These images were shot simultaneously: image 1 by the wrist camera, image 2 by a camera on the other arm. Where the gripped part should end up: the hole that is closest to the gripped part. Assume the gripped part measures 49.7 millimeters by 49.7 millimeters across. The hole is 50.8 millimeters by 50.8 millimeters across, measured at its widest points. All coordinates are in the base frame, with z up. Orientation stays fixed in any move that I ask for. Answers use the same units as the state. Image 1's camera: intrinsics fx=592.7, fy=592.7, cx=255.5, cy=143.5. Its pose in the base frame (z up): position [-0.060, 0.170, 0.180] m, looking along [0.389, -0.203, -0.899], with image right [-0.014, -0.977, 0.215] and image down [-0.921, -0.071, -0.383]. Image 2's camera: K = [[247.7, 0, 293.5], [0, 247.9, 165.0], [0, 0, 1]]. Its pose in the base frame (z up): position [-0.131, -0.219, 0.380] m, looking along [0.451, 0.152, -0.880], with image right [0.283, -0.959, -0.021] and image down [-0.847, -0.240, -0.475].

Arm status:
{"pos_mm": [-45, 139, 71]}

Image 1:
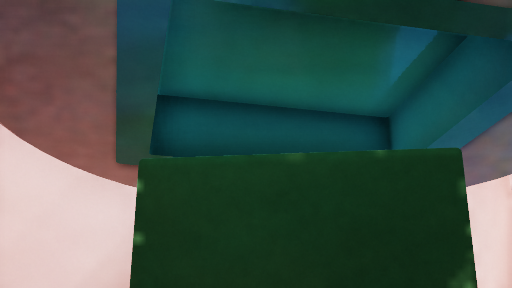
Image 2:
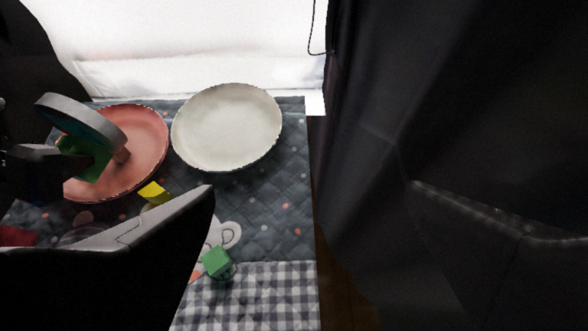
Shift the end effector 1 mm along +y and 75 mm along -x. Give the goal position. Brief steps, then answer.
Now at [-45, 139, 71]
Move by [-75, 1, 0]
x: -45 - 75 = -120
y: 139 + 1 = 140
z: 71 + 0 = 71
Answer: [-120, 140, 71]
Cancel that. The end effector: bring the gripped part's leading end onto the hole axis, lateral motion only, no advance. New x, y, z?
[-45, 143, 92]
